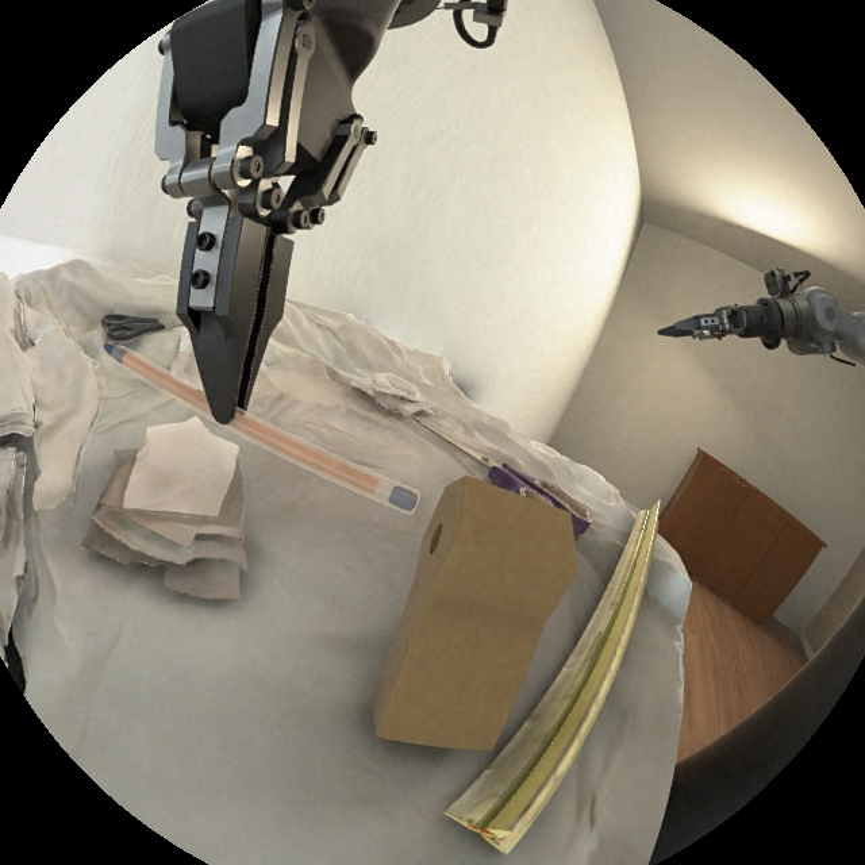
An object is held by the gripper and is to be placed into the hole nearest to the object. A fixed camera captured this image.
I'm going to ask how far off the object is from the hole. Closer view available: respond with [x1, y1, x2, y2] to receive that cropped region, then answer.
[350, 390, 540, 580]
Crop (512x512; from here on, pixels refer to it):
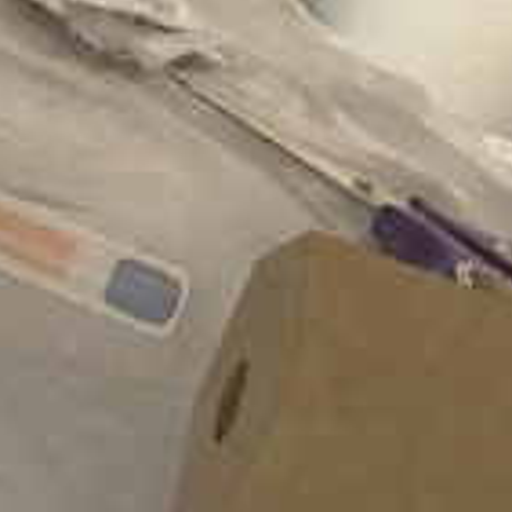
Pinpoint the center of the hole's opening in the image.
[230, 400]
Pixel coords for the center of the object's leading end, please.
[177, 306]
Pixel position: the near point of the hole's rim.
[239, 405]
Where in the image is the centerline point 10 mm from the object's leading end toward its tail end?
[96, 271]
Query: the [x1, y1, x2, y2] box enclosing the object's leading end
[164, 274, 191, 338]
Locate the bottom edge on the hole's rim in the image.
[215, 443]
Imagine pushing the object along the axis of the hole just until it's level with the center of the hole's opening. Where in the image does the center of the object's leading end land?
[245, 330]
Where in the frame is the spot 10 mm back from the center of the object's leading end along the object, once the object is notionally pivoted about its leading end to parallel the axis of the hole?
[94, 276]
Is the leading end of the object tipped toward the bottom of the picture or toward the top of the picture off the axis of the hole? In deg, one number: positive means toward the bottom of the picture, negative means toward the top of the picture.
3
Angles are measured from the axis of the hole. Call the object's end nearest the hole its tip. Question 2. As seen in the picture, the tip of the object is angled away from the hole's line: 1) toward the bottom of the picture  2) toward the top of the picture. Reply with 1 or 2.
1
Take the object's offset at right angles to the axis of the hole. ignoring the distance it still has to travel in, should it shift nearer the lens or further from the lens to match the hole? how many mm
nearer the lens, 5 mm
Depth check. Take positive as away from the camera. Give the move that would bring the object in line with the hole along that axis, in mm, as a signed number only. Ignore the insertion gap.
-5
